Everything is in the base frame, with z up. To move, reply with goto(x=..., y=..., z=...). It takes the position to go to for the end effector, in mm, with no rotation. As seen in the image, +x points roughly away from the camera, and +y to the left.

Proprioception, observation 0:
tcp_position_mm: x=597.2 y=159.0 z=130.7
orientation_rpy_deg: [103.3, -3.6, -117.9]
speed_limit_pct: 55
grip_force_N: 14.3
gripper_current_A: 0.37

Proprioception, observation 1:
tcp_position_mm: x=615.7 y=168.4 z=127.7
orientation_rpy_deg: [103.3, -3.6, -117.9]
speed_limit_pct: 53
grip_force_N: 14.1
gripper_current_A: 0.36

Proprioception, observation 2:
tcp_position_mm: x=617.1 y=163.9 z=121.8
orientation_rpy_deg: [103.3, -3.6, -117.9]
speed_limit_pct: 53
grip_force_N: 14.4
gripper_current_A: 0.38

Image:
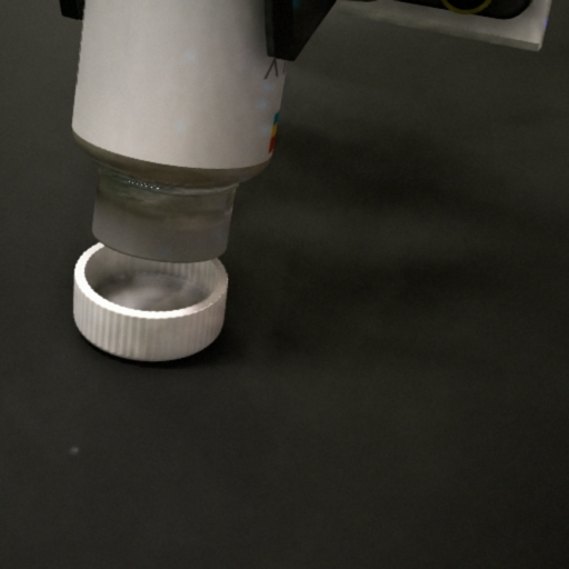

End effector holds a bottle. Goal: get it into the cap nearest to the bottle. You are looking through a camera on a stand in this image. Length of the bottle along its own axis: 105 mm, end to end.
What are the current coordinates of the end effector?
x=617.1 y=163.9 z=121.8
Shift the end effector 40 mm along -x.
goto(x=577.1, y=163.9, z=121.8)
